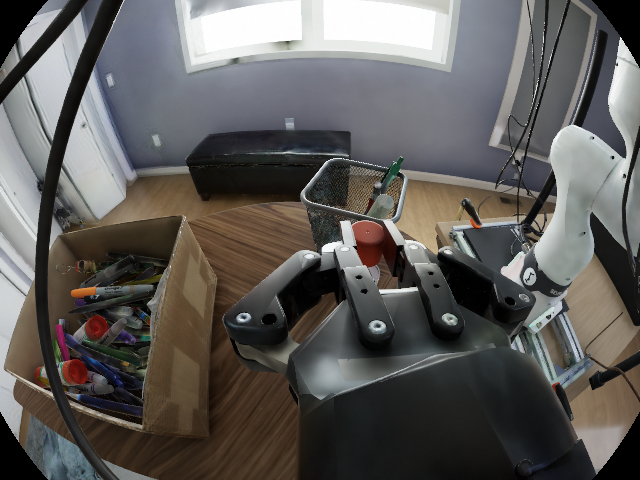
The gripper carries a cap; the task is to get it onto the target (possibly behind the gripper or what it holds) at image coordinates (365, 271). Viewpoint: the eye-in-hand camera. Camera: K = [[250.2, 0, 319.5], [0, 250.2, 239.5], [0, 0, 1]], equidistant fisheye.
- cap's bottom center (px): (363, 254)
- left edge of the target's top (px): (351, 268)
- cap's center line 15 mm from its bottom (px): (366, 238)
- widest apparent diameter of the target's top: 29 px
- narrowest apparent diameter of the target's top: 24 px
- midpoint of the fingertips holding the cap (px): (365, 233)
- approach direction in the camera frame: [0.00, 0.68, 0.73]
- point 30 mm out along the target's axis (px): (371, 246)
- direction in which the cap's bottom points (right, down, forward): [0.01, 0.73, 0.68]
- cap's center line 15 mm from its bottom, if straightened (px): (366, 240)
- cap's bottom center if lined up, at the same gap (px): (369, 255)
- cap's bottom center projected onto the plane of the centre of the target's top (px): (360, 270)

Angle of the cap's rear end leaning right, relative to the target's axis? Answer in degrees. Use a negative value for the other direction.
-2

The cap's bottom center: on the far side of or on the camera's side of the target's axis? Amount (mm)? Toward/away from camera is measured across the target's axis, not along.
0.0 mm

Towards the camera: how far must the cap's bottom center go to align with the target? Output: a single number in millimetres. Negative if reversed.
0.0

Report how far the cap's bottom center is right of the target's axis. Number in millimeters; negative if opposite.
-4.2

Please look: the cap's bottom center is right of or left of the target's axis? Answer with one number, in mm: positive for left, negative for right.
4.2
